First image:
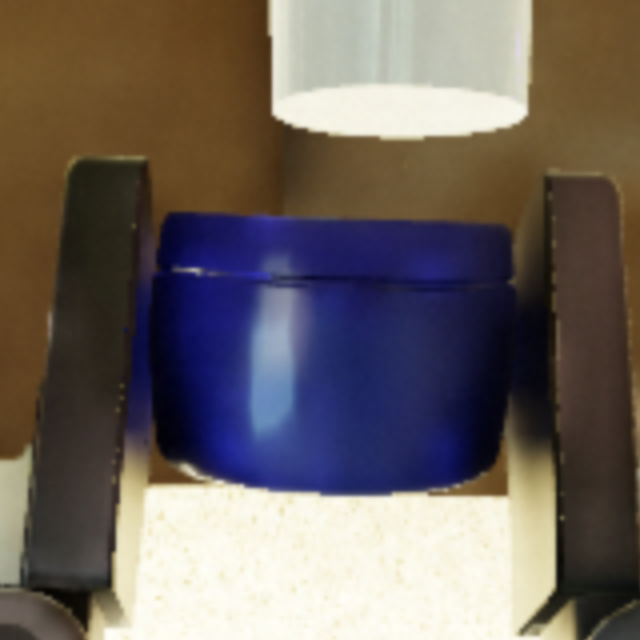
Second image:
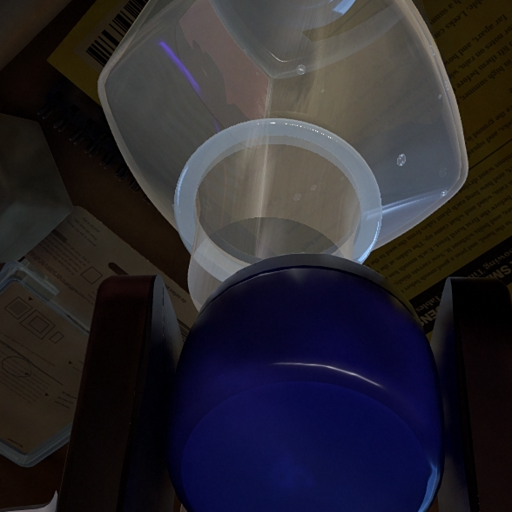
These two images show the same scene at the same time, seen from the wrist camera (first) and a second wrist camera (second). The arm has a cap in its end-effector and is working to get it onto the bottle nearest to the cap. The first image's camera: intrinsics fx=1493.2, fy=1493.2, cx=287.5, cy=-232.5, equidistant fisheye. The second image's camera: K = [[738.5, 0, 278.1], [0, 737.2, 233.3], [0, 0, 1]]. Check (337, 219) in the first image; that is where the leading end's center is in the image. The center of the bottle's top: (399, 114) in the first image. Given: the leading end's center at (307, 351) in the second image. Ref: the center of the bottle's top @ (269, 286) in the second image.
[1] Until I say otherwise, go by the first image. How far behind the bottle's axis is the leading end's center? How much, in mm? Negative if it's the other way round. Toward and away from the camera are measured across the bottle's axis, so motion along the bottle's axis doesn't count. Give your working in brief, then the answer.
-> The first image: leading end at (337, 219), bottle at (399, 114)
The second image: leading end at (307, 351), bottle at (269, 286)
Let g be the gap along the axis, d the offset away from the first image's camera, and s the offset to the right in the first image
s ≈ -5.3 mm
In the first image it looks 9.3 mm out along the axis: 0.98 g + 0.2 d = 9.3
In the second image it looks 7.8 mm out along the axis: 0.62 g - 0.77 d + 0.15 s = 7.8
Solving: g = 10.1 mm, d = -3.0 mm
Answer: -3.0
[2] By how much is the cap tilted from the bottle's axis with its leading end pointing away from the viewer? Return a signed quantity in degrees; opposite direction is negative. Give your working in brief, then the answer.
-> If it were straight, the cap would be seen about 83° from end-on
It's seen about 90° from end-on
Its back end leans 90 - 83 = 7° away from the viewer, so its leading end points toward the viewer
Answer: -7
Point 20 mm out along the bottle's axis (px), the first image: (395, 336)
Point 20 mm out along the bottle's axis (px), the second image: (258, 392)
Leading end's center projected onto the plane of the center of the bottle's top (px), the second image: (309, 301)
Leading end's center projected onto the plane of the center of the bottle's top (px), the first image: (339, 106)
